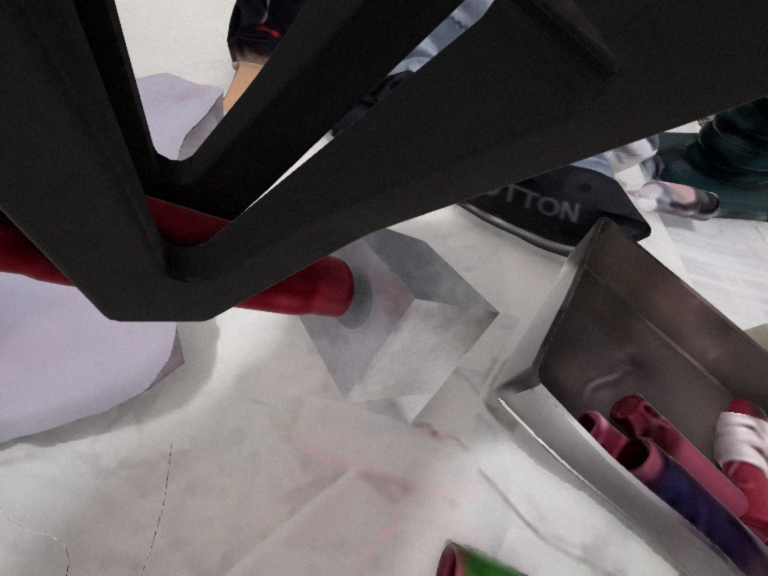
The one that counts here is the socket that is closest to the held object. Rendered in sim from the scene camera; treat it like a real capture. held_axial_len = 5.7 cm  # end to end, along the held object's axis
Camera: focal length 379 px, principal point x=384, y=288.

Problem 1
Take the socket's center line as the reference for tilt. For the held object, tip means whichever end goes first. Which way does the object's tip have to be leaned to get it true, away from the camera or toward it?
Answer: Toward
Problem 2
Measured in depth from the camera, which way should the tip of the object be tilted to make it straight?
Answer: Toward the camera
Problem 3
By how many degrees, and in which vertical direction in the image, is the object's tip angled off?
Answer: 2° down
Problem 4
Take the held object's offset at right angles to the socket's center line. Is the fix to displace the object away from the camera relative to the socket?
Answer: Yes
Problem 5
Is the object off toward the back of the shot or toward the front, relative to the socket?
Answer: Toward the front
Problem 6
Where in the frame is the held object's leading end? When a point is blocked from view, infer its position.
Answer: x=334, y=286
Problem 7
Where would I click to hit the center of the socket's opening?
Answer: x=350, y=295
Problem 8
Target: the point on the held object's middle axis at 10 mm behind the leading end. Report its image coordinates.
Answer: x=297, y=278
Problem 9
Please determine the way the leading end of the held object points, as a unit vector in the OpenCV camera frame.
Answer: [0.65, 0.16, 0.74]
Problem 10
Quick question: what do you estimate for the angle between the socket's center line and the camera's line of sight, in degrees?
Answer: 51
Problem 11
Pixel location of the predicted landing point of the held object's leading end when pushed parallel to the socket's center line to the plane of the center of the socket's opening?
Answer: x=355, y=290
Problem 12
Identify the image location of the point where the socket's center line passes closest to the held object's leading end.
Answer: x=329, y=292
